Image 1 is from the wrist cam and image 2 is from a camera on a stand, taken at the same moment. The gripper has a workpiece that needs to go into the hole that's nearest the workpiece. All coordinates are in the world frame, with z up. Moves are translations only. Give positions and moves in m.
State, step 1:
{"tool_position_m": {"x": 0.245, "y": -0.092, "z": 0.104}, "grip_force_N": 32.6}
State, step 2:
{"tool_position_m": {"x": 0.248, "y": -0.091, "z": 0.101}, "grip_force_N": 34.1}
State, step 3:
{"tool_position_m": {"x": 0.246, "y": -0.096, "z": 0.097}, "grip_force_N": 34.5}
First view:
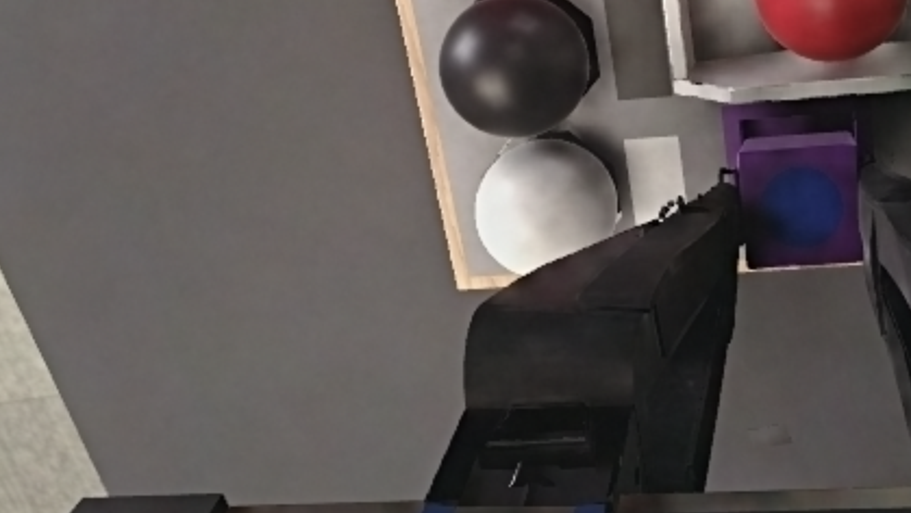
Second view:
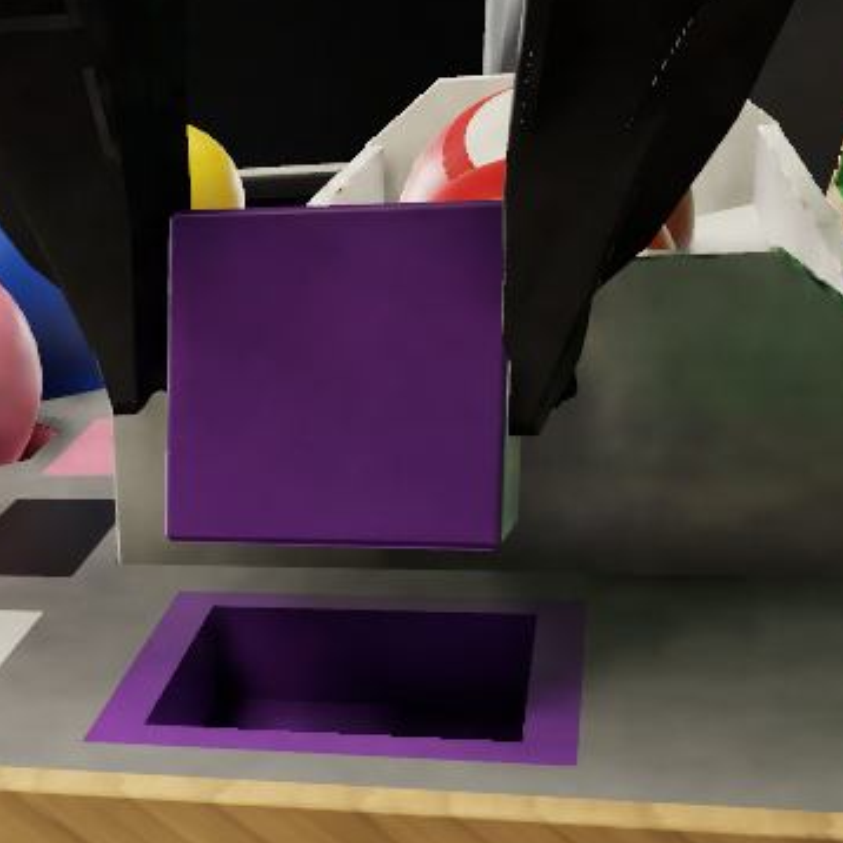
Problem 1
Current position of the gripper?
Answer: {"x": 0.246, "y": -0.096, "z": 0.097}

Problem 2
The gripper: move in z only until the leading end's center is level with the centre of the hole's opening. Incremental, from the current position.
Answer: {"x": 0.000, "y": 0.000, "z": -0.010}
